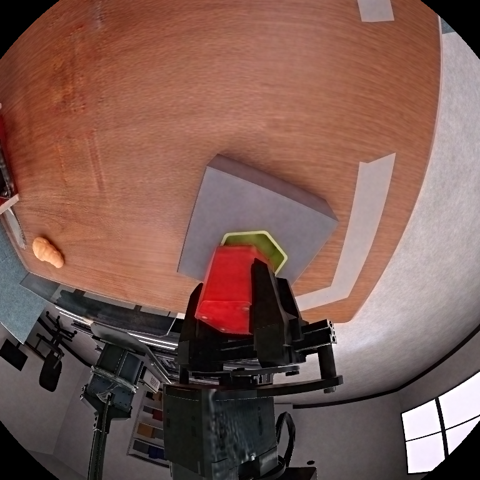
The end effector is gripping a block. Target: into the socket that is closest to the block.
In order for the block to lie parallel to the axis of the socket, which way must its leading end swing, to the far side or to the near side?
far side

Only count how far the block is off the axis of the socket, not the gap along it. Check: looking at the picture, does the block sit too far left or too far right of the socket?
Too far left

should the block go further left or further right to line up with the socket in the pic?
further right

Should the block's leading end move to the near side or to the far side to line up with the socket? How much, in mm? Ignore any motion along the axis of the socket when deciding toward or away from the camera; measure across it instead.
near side, 3 mm

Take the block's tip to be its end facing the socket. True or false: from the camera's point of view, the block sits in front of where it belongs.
False
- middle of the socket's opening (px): [250, 260]
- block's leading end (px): [240, 267]
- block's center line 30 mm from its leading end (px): [234, 306]
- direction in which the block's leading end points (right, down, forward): [0.11, -0.66, 0.74]
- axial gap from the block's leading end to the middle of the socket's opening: 4 mm
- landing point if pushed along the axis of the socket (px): [240, 262]
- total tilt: 7°
